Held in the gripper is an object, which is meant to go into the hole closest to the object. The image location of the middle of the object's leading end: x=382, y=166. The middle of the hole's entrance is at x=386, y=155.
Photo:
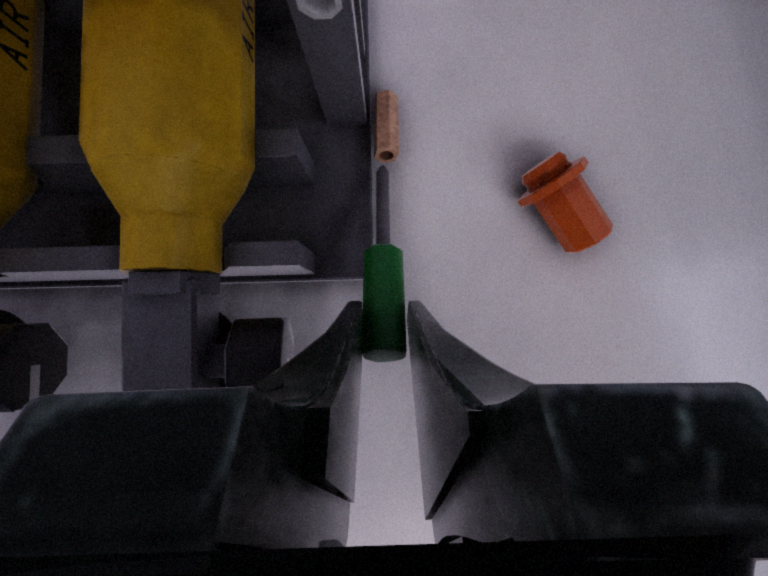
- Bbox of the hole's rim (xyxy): [379, 151, 393, 159]
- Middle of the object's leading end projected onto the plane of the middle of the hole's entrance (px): x=382, y=158
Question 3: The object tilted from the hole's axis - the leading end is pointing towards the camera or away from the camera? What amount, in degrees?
Away, 11°
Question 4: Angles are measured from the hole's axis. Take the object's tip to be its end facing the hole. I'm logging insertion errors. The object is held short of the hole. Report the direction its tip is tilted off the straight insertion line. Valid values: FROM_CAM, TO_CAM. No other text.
FROM_CAM
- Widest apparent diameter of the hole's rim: 14 px
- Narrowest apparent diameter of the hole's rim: 9 px
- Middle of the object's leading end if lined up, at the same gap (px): x=386, y=164
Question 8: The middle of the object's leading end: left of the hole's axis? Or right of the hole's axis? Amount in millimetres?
Left, 2 mm
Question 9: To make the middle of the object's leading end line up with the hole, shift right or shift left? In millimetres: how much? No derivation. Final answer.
Right, 2 mm
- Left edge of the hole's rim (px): x=379, y=155
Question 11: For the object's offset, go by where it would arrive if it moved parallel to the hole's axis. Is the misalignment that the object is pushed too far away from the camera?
Yes
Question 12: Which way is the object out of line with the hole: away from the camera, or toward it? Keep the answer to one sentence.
It is out of line away from the camera.
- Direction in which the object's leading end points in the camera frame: [-0.01, -0.88, 0.47]
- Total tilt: 11°
